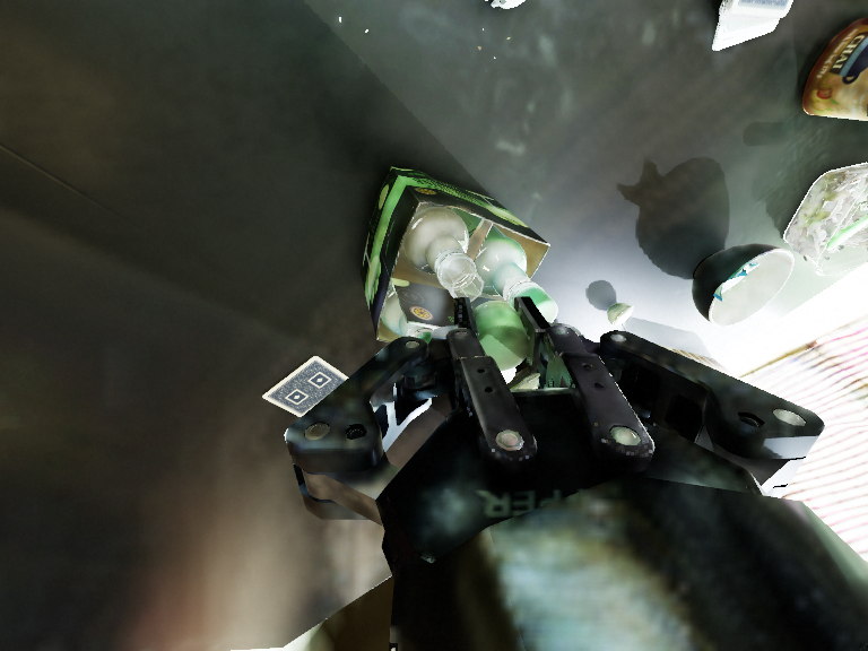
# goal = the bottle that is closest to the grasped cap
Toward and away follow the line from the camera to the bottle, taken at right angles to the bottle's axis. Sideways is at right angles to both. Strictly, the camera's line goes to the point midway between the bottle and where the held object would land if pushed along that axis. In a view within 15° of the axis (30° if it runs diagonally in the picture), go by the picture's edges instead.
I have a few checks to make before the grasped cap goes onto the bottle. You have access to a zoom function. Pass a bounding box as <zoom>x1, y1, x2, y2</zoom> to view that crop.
<zoom>420, 260, 550, 390</zoom>
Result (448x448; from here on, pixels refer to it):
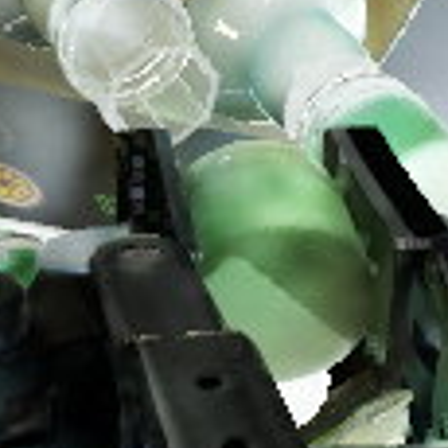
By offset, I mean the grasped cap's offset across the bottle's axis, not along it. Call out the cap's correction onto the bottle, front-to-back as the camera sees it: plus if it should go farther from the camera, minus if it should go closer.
+2 mm
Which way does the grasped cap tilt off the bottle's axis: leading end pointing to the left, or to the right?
Right
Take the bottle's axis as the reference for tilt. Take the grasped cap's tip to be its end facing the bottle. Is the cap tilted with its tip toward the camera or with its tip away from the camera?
It's tilted 13° with its tip away from the camera.
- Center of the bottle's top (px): (162, 98)
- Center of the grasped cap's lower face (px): (249, 217)
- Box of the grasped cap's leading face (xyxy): [162, 139, 337, 290]
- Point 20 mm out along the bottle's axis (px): (206, 163)
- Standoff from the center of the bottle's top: 3.8 cm
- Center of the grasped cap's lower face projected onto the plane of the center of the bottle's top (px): (159, 86)
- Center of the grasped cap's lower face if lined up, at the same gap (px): (252, 231)
